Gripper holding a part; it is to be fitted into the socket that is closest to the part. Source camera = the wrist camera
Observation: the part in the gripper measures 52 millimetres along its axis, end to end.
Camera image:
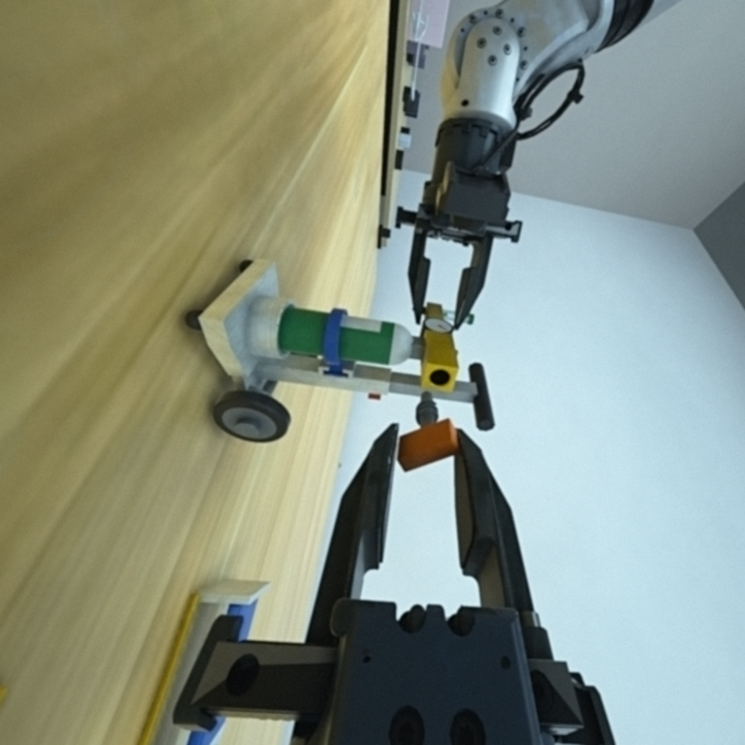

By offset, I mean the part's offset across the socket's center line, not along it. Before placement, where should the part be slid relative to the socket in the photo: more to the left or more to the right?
It should be slid more to the right.
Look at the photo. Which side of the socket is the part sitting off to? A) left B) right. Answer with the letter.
A
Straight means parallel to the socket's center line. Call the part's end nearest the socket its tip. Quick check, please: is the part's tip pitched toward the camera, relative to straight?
No
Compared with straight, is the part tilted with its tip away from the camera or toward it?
It's tilted with its tip away from the camera.
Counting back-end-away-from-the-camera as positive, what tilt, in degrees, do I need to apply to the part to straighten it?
9 degrees
